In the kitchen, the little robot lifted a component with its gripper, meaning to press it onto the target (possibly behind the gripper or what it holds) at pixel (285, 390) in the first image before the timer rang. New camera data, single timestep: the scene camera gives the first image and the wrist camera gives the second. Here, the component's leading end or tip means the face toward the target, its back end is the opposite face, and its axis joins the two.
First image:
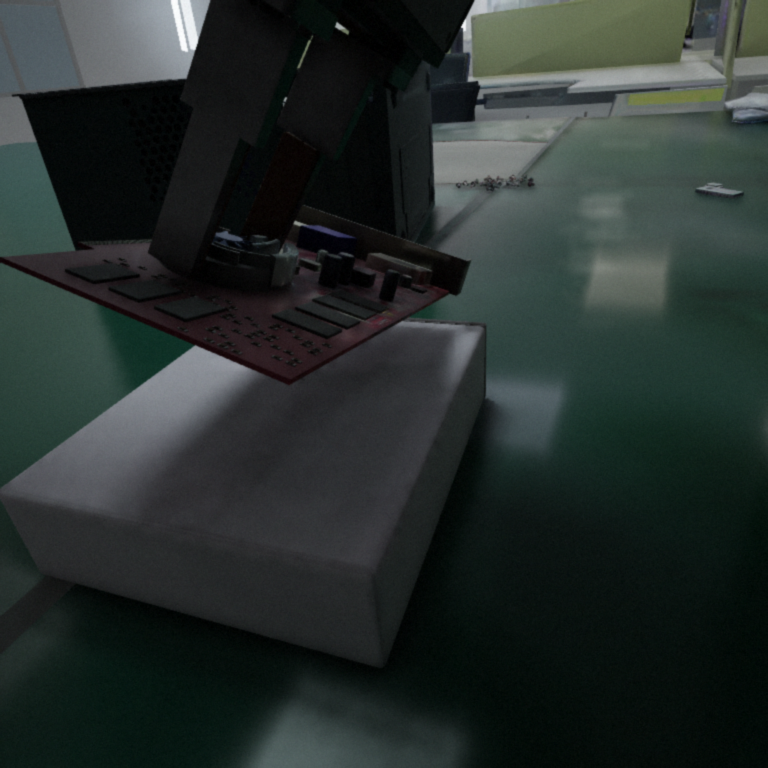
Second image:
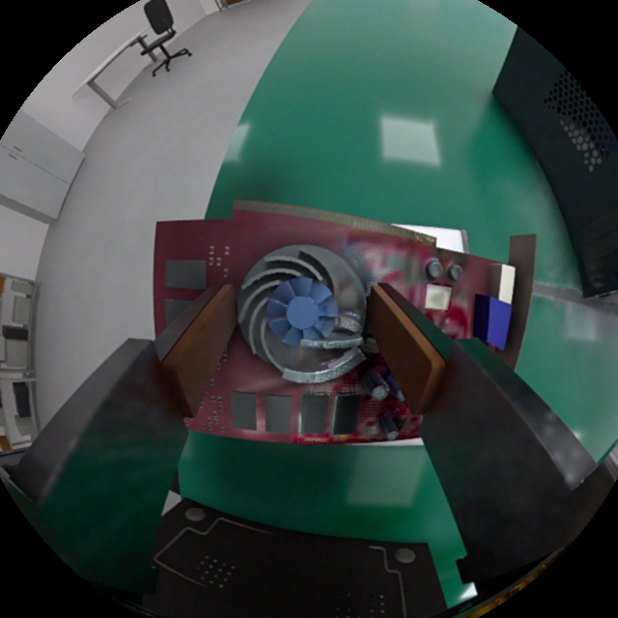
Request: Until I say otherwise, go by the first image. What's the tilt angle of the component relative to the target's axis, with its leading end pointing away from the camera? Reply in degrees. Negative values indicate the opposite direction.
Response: -2
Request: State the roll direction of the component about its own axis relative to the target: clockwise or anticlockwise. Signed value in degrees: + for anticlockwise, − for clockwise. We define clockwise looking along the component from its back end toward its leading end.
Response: -1
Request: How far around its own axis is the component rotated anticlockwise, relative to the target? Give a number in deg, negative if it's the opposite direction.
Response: -1
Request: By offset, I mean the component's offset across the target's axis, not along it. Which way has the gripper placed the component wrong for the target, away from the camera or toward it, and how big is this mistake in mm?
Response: Away from the camera, 1.9 mm.
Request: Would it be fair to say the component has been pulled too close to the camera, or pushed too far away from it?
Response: pushed
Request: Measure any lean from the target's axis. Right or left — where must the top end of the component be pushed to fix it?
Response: It must be pushed to the left.
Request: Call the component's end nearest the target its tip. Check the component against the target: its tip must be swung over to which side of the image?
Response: Right
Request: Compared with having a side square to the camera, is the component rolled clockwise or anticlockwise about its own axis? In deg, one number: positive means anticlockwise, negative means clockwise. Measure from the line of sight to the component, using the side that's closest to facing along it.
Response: -26
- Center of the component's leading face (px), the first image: (285, 279)
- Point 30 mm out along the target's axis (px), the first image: (273, 327)
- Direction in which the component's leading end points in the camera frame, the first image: [-0.26, 0.89, 0.38]
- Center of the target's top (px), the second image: (344, 332)
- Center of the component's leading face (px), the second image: (355, 344)
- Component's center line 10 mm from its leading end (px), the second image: (361, 353)
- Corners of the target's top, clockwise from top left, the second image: (230, 226), (466, 229), (461, 443), (215, 424)
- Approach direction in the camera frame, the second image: [0.17, 0.12, 0.98]
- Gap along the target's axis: 49.0 mm
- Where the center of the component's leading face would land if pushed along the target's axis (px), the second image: (353, 342)
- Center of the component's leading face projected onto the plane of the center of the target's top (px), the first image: (303, 384)
